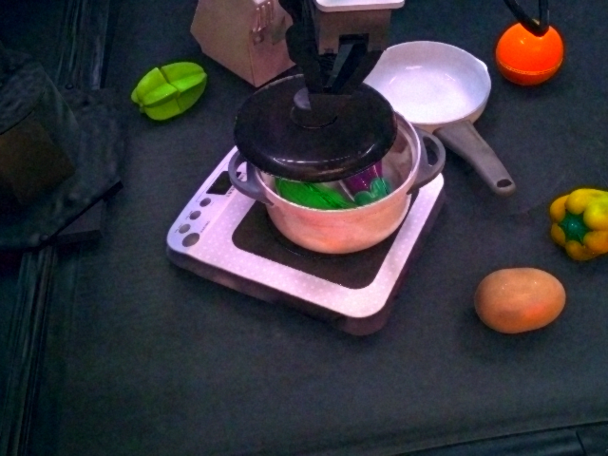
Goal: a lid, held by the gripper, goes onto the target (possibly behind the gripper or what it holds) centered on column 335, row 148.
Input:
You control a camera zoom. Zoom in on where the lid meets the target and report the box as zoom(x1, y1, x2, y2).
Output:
zoom(180, 0, 490, 310)
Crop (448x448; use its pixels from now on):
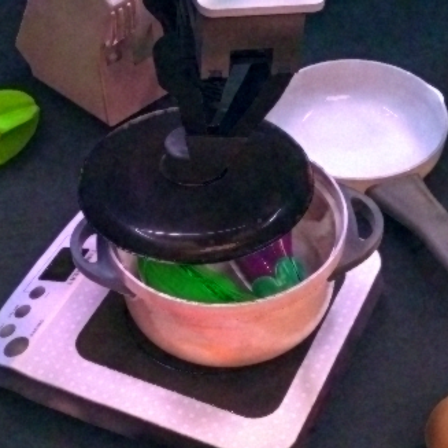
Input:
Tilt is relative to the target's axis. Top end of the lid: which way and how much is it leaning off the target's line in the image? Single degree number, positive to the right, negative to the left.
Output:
2°
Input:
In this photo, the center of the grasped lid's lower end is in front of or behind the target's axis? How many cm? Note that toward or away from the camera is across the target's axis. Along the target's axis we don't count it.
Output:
behind, 2.06 cm
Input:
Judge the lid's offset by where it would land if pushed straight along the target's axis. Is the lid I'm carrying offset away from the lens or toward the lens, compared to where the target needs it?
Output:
It's offset away from the lens.
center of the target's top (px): (224, 214)
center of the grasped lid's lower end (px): (195, 183)
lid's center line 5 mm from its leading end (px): (194, 175)
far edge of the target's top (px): (218, 137)
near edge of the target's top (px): (231, 306)
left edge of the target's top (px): (102, 223)
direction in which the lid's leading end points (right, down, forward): [0.05, 0.66, 0.75]
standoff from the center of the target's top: 0.27 cm
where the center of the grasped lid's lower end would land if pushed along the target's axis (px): (195, 187)
